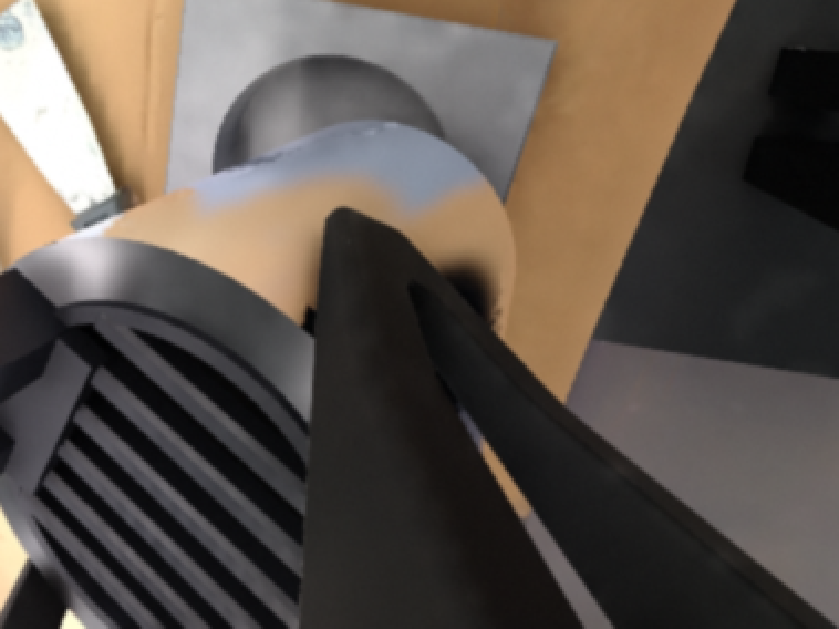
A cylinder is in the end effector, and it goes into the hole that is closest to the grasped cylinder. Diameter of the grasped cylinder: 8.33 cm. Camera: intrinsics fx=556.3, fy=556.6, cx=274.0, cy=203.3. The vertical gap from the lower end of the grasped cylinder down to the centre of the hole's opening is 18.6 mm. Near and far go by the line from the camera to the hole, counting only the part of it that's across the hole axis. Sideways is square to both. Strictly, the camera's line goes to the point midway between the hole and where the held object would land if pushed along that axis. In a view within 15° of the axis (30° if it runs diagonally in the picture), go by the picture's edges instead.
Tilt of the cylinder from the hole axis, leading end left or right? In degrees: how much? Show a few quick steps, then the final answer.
Leading end at (371, 252)
50 mm back along its center line: (310, 325)
If it were straight, that would be at (343, 333)
The difference has a component of 32.9 px left
At about 4.33 px/mm, that's 32.9 / 4.33 = 7.6 mm
Its rear end leans asin(7.6 / 50) = 9° that way, so its leading end points right
=> 9° right
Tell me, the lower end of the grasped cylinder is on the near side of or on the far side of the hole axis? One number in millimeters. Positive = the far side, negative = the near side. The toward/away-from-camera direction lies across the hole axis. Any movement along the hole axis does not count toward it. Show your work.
Leading end at (371, 252), hole at (325, 180)
Gap along the axis ≈ 18.6 mm
Pushed straight in, it lands at (378, 232)
Its miss has a component of 21.1 px to the far side
Scale that way ≈ 2.73 px/mm
Offset = 21.1 / 2.73 = 7.7 mm
=> 7.7
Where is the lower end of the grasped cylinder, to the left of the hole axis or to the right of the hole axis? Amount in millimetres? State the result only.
24.3 mm right
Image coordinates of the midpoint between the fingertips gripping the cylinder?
(215, 355)
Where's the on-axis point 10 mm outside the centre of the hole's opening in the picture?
(319, 188)
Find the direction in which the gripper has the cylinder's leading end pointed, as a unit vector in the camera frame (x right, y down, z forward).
[0.44, -0.27, 0.86]
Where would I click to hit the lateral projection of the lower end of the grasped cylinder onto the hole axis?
(313, 196)
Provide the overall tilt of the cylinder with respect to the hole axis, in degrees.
9
